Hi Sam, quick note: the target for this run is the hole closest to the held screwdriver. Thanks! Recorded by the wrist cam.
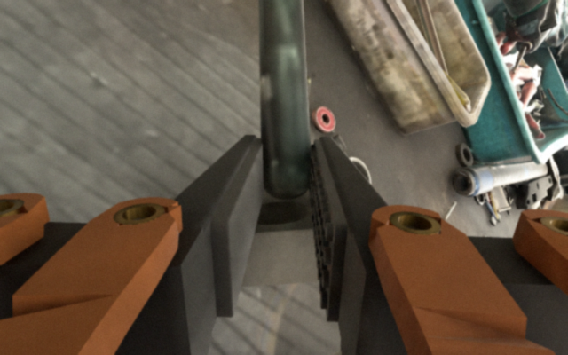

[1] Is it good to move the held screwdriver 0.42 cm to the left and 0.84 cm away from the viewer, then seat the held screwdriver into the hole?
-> Not yet. That move goes the wrong way. Tilt the held screwdriver's tail end 3° away from the viewer, pivoting on its leading end. Move the held screwdriver 0.42 cm to the left and 0.84 cm toward the viewer. Then push it straight in.

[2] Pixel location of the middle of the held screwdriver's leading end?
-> [288, 198]

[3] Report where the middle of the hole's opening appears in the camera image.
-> [276, 212]

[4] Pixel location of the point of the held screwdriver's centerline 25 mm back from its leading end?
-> [283, 130]

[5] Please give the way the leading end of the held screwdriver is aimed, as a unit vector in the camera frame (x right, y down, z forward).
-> [0.06, 0.92, 0.38]

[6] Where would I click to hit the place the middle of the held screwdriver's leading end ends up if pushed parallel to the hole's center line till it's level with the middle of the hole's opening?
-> [288, 201]

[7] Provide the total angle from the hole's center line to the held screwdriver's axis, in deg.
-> 3
